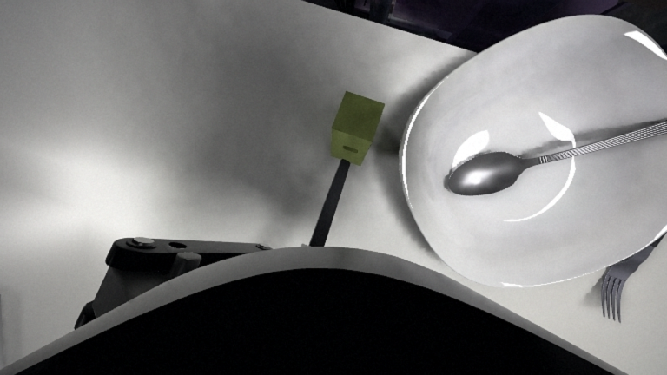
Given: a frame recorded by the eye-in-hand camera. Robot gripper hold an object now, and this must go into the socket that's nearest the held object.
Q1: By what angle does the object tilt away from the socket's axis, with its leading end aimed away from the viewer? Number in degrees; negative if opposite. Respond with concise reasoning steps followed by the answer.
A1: If it were straight, the object would be seen about 70° from end-on
It's seen about 64° from end-on
Its tail end leans 70 - 64 = 6° toward the viewer, so its leading end points away from the viewer
So: 6

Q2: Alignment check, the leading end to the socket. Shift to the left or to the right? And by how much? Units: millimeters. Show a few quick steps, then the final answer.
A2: Leading end at (346, 160), socket at (350, 149)
Gap along the axis ≈ 10.6 mm
Pushed straight in, it lands at (350, 149)
Its miss has a component of 0.1 px to the left
Scale that way ≈ 1.18 px/mm
Offset = 0.1 / 1.18 = 0.1 mm
So: 0.1 mm right
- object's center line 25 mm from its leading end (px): (336, 187)
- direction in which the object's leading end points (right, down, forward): [0.32, -0.90, 0.30]
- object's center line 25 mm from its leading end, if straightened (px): (336, 187)
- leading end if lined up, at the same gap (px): (346, 160)
